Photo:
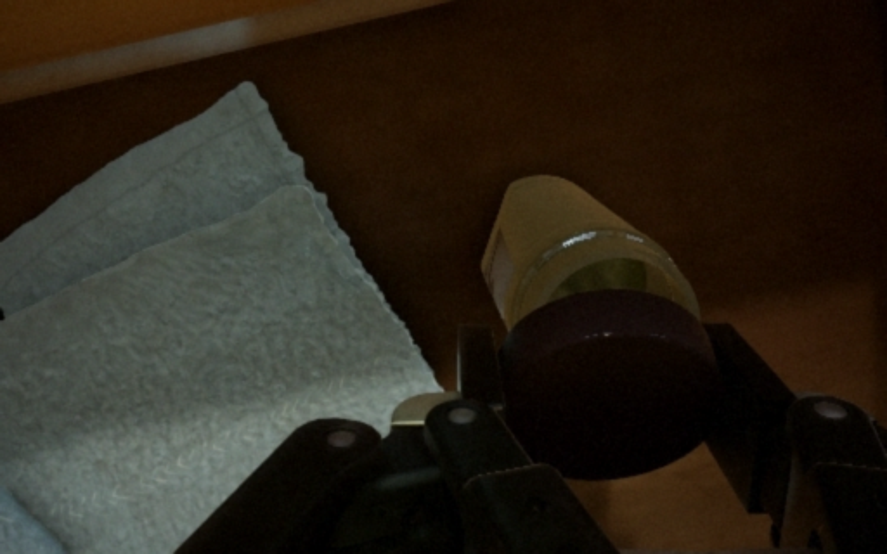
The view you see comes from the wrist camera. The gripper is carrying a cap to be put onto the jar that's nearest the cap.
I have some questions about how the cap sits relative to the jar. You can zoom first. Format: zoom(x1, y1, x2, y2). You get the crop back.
zoom(360, 80, 790, 510)
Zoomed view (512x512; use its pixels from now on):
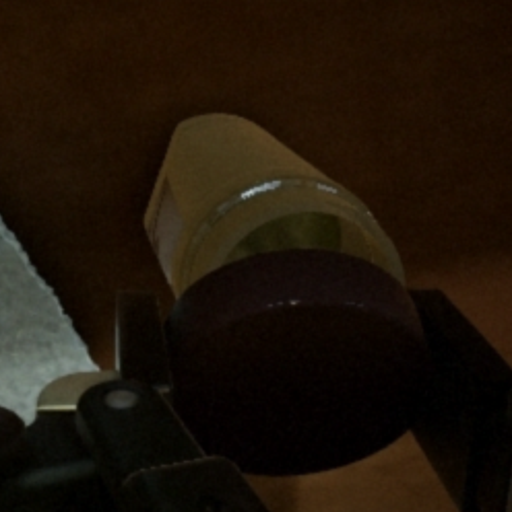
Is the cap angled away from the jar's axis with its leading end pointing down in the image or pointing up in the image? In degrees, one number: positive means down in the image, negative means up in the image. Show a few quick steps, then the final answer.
Leading end at (284, 343)
10 mm back along its center line: (294, 389)
If it were straight, that would be at (300, 367)
The difference has a component of 23.9 px down in the image
At about 5.69 px/mm, that's 23.9 / 5.69 = 4.2 mm
Its tail end leans asin(4.2 / 10) = 25° that way, so its leading end points up in the image
=> -25
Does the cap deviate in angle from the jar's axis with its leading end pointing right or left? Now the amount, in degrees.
3° right
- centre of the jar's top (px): (303, 302)
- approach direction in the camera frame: [-0.07, -0.28, 0.96]
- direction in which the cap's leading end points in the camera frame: [0.00, -0.66, 0.75]
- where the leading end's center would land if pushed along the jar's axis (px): (266, 315)
